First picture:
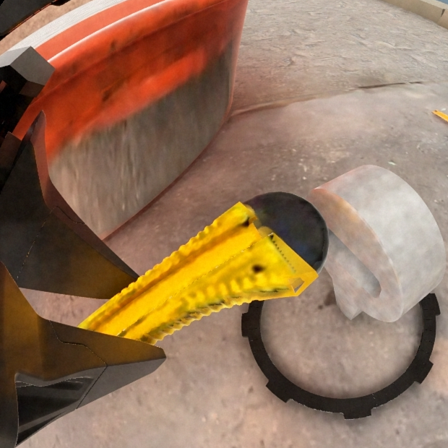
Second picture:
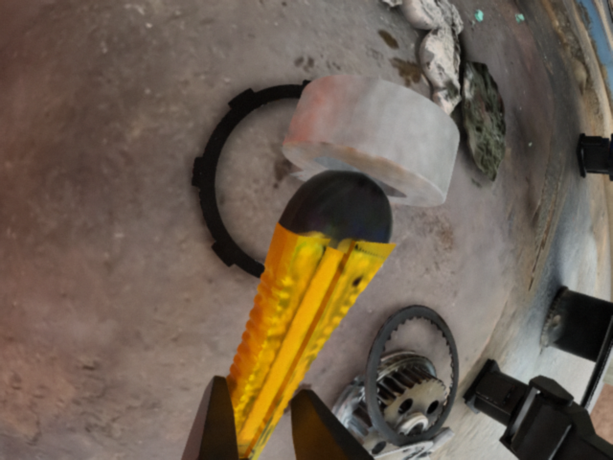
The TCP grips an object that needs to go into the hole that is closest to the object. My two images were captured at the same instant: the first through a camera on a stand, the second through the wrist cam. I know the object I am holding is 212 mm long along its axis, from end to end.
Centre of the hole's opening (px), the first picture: (347, 260)
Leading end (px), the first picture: (320, 215)
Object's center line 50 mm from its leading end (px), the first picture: (210, 280)
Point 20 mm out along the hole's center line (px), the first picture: (310, 284)
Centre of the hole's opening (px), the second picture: (361, 178)
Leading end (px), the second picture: (365, 176)
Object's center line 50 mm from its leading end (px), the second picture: (302, 317)
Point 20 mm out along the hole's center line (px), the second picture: (346, 225)
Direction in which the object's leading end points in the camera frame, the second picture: [0.41, -0.91, -0.02]
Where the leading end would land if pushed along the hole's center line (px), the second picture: (369, 163)
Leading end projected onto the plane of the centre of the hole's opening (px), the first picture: (329, 210)
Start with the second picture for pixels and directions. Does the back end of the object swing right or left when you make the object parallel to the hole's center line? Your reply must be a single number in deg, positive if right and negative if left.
6
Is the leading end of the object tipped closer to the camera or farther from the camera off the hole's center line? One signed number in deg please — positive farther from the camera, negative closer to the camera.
-1
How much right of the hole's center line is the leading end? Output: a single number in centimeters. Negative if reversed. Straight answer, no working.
0.10
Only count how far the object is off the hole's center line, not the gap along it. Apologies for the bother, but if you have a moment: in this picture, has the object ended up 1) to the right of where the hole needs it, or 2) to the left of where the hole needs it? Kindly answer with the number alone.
1
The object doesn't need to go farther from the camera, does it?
Yes, it does.
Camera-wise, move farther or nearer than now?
Farther
